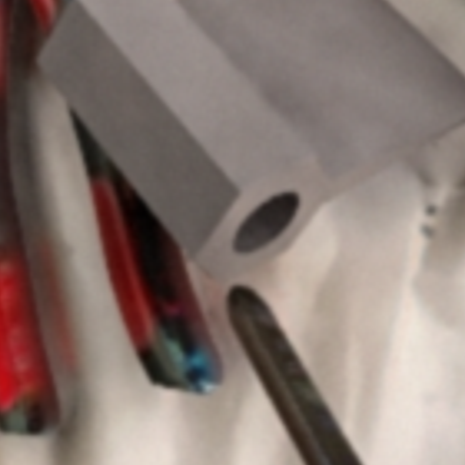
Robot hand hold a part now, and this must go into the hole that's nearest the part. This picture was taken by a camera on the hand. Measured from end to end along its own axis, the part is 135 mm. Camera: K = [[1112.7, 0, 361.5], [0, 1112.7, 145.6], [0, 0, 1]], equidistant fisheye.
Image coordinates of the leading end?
(234, 288)
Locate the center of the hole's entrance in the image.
(266, 223)
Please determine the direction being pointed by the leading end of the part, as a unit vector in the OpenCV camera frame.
[-0.40, -0.49, 0.78]
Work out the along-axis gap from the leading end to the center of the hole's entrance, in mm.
5
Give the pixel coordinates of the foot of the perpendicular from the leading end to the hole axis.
(287, 247)
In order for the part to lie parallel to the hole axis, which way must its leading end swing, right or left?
left
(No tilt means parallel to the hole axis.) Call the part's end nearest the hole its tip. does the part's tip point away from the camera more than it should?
yes
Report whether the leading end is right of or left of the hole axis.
left
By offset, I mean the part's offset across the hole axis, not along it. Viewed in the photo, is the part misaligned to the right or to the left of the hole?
Left
